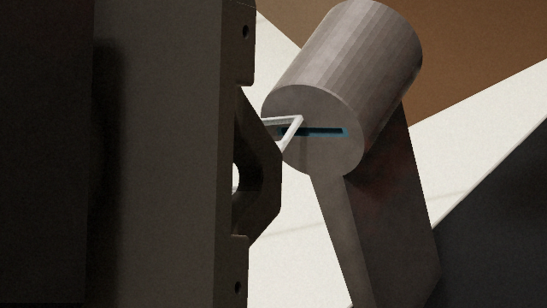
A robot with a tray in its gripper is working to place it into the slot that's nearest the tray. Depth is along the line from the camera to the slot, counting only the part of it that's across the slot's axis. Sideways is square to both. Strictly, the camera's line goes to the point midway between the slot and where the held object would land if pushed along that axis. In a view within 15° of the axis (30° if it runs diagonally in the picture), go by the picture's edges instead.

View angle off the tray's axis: 44.1°
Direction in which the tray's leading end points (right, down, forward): [0.37, -0.60, 0.71]
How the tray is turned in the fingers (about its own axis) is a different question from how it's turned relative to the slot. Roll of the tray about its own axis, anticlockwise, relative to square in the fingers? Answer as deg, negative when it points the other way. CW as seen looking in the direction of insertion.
5.7
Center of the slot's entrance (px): (312, 131)
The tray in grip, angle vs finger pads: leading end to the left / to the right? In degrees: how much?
Right, 1.1°
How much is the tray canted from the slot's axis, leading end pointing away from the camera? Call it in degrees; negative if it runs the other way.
-1.3
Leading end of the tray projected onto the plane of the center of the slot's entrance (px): (279, 113)
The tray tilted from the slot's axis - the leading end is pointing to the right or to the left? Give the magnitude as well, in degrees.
Left, 1.2°
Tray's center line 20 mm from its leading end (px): (241, 170)
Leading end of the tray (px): (275, 118)
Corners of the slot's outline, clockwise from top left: (280, 127), (341, 128), (344, 136), (282, 135)
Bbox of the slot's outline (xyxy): [280, 127, 344, 136]
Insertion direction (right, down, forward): [0.38, -0.57, 0.73]
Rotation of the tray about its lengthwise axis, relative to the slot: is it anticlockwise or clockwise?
Anticlockwise
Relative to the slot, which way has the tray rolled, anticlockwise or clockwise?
Anticlockwise
